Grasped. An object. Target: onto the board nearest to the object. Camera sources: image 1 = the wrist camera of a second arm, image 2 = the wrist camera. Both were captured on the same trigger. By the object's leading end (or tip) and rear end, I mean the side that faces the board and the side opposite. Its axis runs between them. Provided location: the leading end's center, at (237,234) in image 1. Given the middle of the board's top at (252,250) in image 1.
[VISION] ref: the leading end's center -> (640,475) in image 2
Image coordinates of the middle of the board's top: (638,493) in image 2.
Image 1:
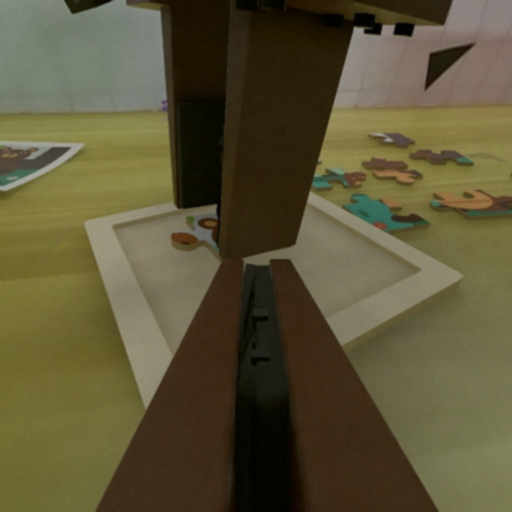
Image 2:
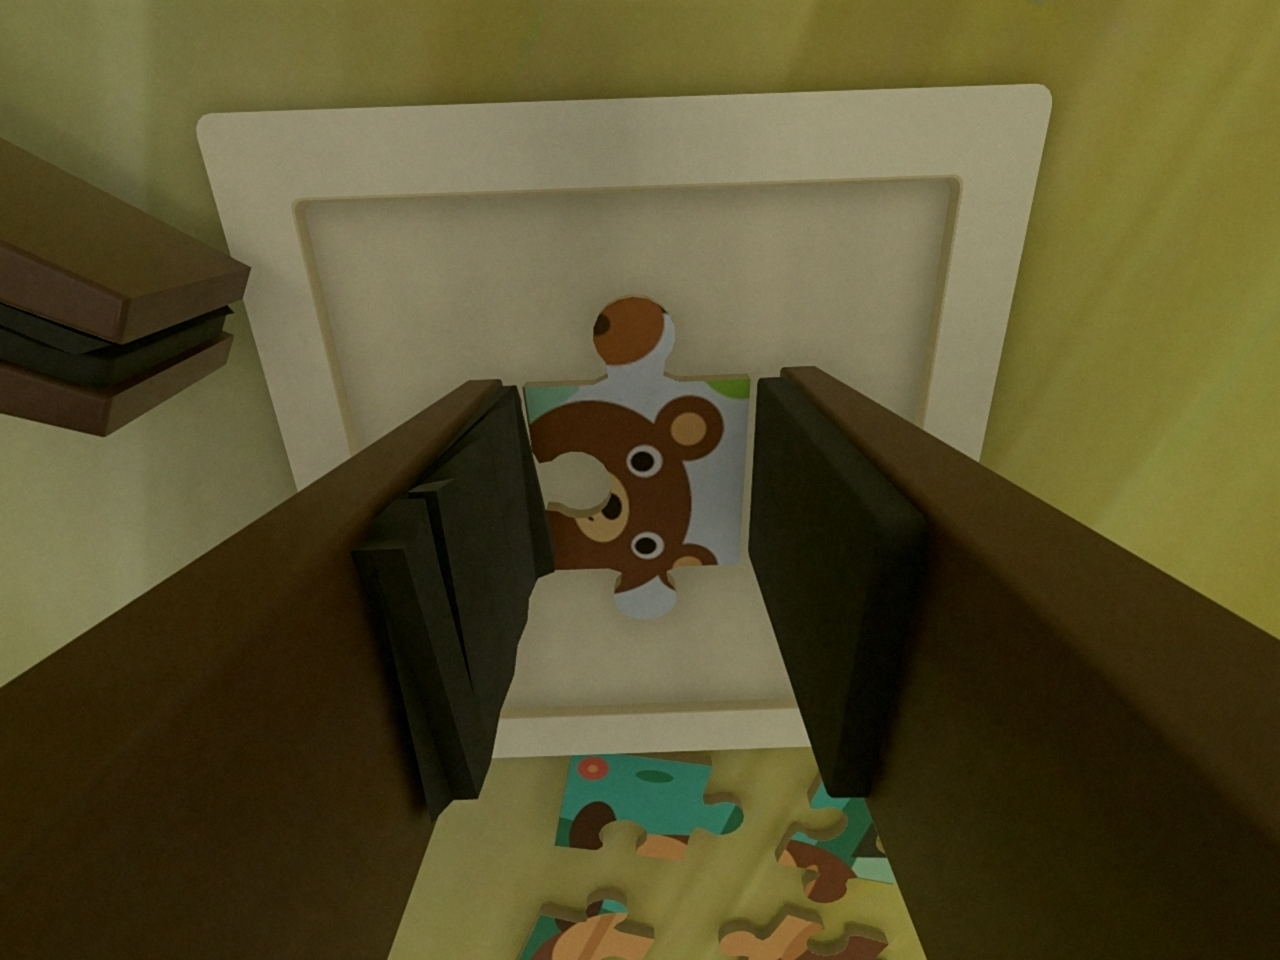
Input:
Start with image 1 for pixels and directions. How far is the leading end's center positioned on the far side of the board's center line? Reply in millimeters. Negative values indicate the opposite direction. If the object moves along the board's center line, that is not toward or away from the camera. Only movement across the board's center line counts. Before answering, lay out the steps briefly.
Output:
Image 1: leading end at (237,234), board at (252,250)
Image 2: leading end at (640,475), board at (638,493)
Let g be the gap along the axis, d the offset away from image 1's camera, and s the offset to the right in image 1
s ≈ -5.7 mm
In image 1 it looks 5.8 mm out along the axis: 0.83 g + 0.55 d + 0.02 s = 5.8
In image 2 it looks 0.4 mm across the axis (right is positive): 0.87 d - 0.49 s = 0.4
Solving: g = 8.9 mm, d = -2.8 mm
Answer: -2.8
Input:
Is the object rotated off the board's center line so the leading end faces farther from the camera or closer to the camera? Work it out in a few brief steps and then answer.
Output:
Leading end at (237,234)
10 mm back along its center line: (240,210)
If it were straight, that would be at (236,210)
The difference has a component of 0.6 px farther from the camera
At about 1.26 px/mm, that's 0.6 / 1.26 = 0.5 mm
Its rear end leans asin(0.5 / 10) = 3° that way, so its leading end points closer to the camera
Answer: Closer
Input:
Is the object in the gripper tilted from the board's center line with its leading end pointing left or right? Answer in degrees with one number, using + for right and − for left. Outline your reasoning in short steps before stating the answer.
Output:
Leading end at (237,234)
10 mm back along its center line: (240,210)
If it were straight, that would be at (236,210)
The difference has a component of 3.4 px right
At about 2.82 px/mm, that's 3.4 / 2.82 = 1.2 mm
Its rear end leans asin(1.2 / 10) = 7° that way, so its leading end points left
Answer: -7
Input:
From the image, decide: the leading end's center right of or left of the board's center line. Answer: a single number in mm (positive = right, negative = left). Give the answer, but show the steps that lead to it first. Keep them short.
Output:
Leading end at (237,234), board at (252,250)
Gap along the axis ≈ 9.0 mm
Pushed straight on, it lands at (237,254)
Its miss has a component of 14.6 px left
Scale that way ≈ 2.55 px/mm
Offset = 14.6 / 2.55 = 5.7 mm
Answer: -5.7
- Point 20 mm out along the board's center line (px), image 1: (252,204)
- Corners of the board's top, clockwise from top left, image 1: (112,230), (280,190), (421,275), (187,391)
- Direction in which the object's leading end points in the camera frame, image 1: [-0.13, 0.84, 0.52]
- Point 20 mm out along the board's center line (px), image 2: (640,551)
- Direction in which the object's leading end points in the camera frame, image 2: [0.00, -0.46, 0.89]
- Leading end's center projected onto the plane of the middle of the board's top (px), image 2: (639,457)
